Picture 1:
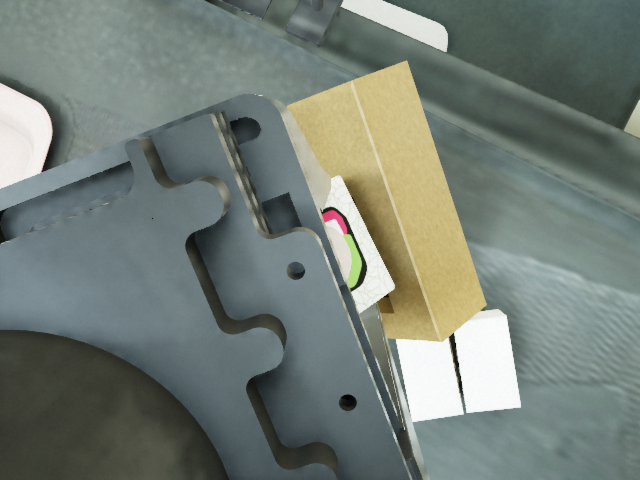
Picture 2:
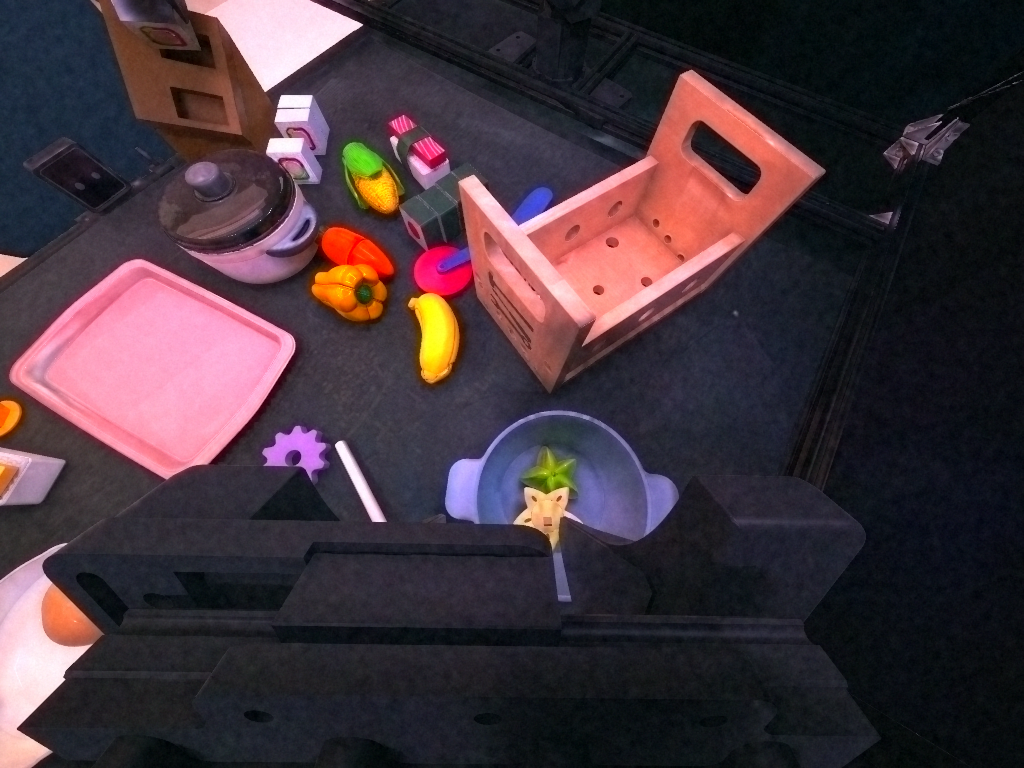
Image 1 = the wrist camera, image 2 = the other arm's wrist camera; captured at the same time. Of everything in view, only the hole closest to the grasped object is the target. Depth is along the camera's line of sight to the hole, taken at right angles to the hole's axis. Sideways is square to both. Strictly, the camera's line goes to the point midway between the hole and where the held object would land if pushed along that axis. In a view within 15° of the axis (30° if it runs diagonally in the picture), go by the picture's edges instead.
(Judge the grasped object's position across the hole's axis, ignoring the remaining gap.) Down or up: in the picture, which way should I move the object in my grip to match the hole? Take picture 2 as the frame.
down
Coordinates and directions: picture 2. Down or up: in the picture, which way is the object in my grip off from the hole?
up
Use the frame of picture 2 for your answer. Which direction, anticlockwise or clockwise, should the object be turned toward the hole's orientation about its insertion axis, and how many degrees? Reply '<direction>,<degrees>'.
clockwise,10
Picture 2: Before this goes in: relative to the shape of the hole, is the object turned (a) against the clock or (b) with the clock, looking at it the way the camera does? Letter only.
a
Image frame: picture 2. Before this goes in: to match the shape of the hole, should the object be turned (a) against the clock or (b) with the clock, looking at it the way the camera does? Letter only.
b
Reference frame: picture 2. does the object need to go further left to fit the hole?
no
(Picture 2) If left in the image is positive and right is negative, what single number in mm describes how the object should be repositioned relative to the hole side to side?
-6.8 mm
